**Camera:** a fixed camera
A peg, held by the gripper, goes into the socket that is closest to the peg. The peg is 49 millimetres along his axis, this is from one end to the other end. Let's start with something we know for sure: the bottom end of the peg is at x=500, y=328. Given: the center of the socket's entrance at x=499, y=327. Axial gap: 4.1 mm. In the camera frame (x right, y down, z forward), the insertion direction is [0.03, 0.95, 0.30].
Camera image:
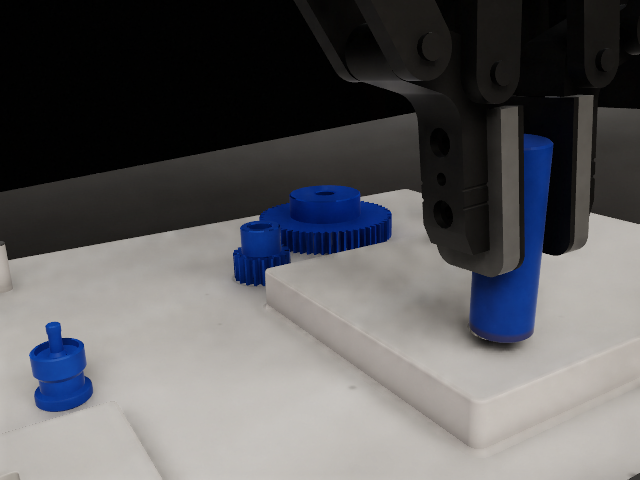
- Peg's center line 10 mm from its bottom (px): x=503, y=293
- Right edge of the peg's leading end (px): x=533, y=331
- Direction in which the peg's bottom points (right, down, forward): [0.03, 0.93, 0.36]
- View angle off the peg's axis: 61.9 deg
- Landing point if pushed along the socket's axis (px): x=500, y=342
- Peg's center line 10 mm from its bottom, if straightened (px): x=502, y=291

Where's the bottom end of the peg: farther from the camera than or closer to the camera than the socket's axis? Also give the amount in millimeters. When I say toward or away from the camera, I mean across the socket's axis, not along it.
Closer, 9 mm

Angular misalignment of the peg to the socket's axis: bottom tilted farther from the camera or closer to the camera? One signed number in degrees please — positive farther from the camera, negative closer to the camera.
3.5

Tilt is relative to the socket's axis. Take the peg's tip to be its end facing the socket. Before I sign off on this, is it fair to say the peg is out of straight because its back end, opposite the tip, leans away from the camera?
No

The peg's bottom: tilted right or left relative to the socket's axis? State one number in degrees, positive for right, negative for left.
-1.3
